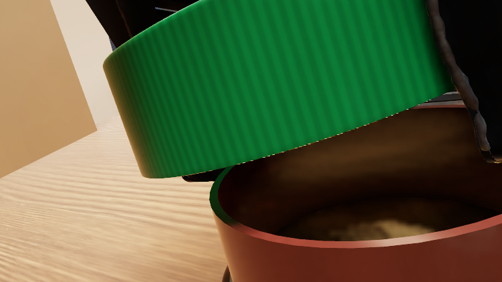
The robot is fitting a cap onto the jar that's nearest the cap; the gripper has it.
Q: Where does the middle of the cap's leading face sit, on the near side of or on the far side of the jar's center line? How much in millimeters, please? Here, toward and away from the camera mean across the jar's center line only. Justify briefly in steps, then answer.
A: Bottom at [296, 116], jar at [367, 160]
Gap along the axis ≈ 8.1 mm
Pushed straight on, it lands at [303, 152]
Its miss has a component of 18.4 px to the far side
Scale that way ≈ 1.82 px/mm
Offset = 18.4 / 1.82 = 10.1 mm
Final answer: far side, 10.1 mm
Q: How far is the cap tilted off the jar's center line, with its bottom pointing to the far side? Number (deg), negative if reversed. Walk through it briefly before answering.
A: If it were straight, the cap would be seen about 75° from end-on
It's seen about 83° from end-on
Its top leans 83 - 75 = 8° to the far side, so its bottom points to the near side
Final answer: -8
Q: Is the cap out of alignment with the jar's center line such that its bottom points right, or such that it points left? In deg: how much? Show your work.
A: Bottom at [296, 116]
20 mm back along its center line: [266, 19]
If it were straight, that would be at [276, 15]
The difference has a component of 11.6 px left
At about 5.46 px/mm, that's 11.6 / 5.46 = 2.1 mm
Its top leans asin(2.1 / 20) = 6° that way, so its bottom points right
Final answer: right, 6°
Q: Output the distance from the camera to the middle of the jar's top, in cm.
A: 9.0 cm
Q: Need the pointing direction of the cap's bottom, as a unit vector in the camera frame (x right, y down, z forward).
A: [0.35, 0.92, 0.18]
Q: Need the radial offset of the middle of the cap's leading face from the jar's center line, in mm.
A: 15.1 mm
